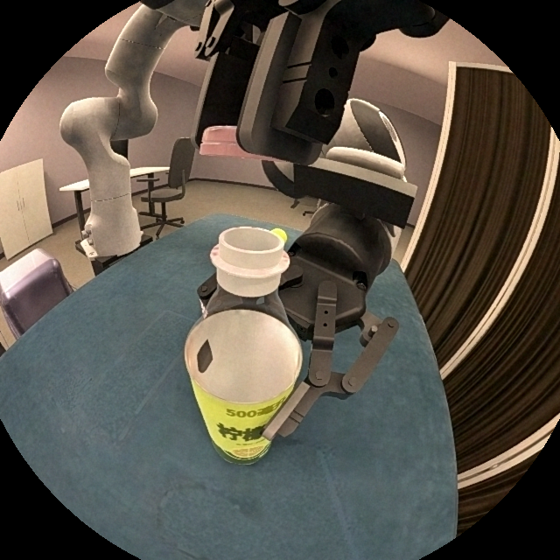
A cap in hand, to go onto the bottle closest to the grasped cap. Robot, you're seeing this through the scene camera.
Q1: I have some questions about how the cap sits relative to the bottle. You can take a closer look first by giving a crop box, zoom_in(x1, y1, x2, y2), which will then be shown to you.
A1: zoom_in(160, 110, 340, 290)
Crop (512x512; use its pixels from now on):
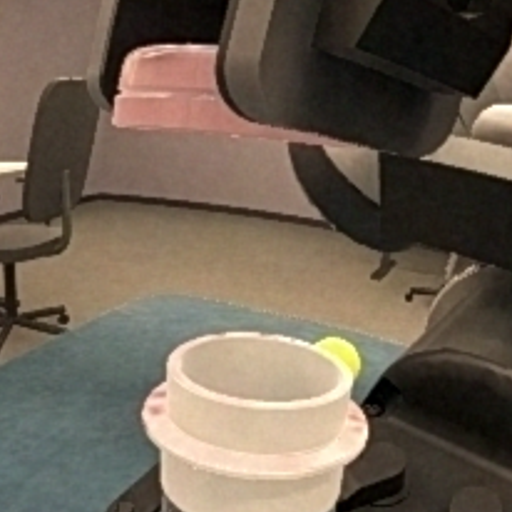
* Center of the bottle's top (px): (260, 363)
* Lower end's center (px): (244, 132)
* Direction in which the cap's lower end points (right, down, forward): [-0.16, 0.82, 0.54]
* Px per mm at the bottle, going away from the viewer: 2.9
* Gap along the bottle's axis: 0.030 m
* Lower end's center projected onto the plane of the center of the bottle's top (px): (221, 379)
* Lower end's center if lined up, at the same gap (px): (287, 135)

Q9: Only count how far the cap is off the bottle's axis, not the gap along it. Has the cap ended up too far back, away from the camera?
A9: No

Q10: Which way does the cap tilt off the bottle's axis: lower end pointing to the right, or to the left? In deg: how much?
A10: Left, 1°

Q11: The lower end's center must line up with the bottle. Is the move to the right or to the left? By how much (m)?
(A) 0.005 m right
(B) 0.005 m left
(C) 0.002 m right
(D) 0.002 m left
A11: A

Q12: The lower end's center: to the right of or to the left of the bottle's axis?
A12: Left
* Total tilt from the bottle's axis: 1°
